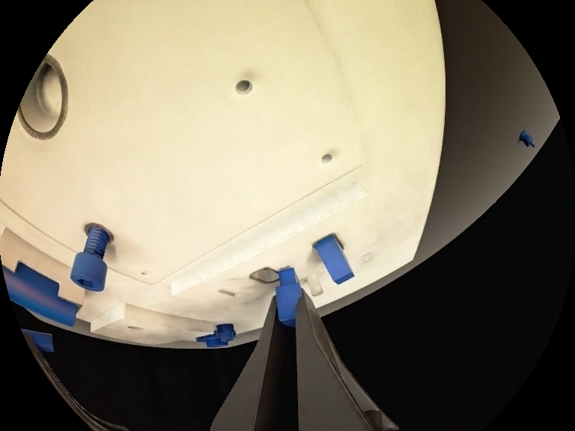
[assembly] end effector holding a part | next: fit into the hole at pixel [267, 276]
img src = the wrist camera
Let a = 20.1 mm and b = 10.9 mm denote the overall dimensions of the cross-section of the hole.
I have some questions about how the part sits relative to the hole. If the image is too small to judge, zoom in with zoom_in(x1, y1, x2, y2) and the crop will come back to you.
zoom_in(210, 210, 330, 330)
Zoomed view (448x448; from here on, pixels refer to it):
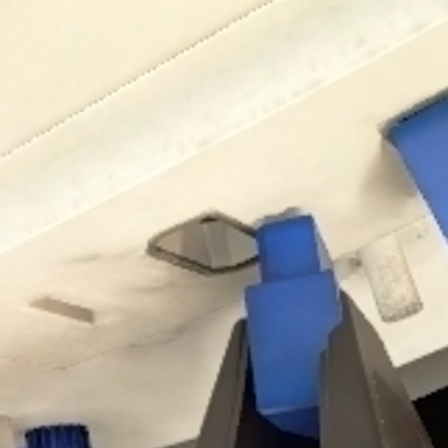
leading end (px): (295, 246)
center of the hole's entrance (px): (215, 248)
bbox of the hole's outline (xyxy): [156, 218, 278, 270]
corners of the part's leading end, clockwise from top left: (252, 226), (311, 213), (333, 263), (281, 274)
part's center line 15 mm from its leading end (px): (310, 344)
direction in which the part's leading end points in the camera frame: [-0.13, -0.72, 0.69]
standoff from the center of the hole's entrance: 3.1 mm
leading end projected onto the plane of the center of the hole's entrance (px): (290, 227)
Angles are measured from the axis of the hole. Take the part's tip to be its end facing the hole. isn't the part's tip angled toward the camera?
no
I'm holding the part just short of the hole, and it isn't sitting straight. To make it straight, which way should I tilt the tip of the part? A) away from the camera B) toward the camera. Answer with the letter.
B
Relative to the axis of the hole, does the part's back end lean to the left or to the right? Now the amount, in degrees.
7 degrees left
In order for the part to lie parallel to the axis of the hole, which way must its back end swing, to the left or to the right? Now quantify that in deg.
7 degrees right
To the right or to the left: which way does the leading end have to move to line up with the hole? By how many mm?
11.2 mm left
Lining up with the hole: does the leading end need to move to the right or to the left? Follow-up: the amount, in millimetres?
11.2 mm left
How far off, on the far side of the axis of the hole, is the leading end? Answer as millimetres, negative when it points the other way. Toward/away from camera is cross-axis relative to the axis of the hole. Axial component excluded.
-0.7
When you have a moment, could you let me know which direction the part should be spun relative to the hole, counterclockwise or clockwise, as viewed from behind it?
Counterclockwise
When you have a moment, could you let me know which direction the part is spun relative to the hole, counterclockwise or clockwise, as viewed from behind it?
Clockwise
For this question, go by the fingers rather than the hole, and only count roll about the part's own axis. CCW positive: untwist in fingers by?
+16°
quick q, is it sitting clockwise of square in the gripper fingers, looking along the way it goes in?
yes
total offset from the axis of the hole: 11.2 mm
